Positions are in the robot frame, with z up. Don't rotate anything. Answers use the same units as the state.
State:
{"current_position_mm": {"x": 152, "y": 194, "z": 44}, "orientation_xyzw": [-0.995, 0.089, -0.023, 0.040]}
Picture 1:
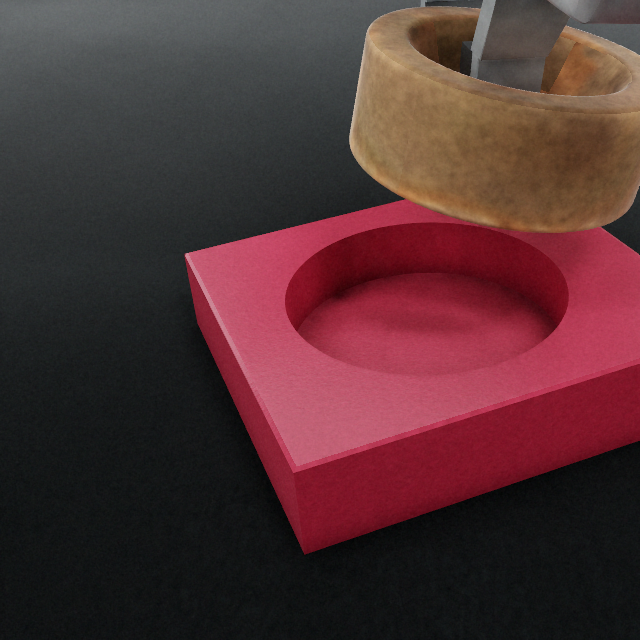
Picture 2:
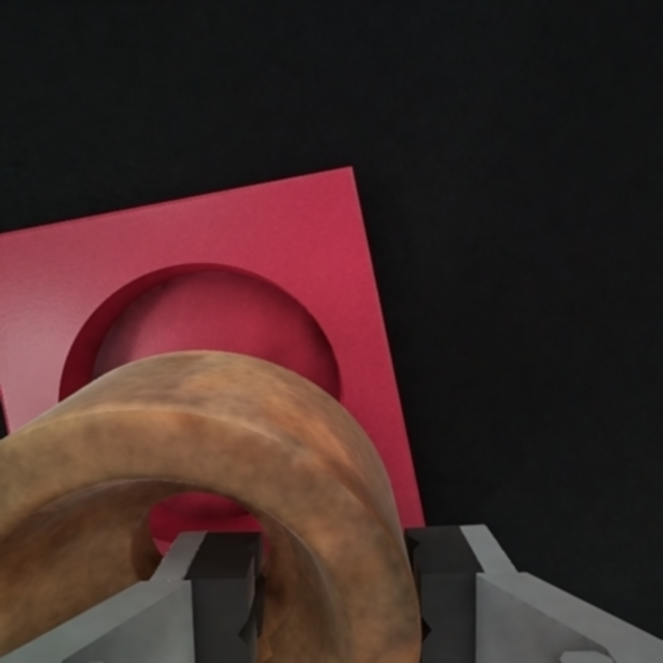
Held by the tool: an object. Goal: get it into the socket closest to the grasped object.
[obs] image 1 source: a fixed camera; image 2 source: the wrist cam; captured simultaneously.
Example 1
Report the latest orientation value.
[-0.995, 0.089, -0.023, 0.040]

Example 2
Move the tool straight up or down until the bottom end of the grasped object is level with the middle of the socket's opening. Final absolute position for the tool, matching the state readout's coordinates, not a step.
{"x": 152, "y": 194, "z": 13}

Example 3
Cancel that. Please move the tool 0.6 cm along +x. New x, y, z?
{"x": 158, "y": 194, "z": 44}
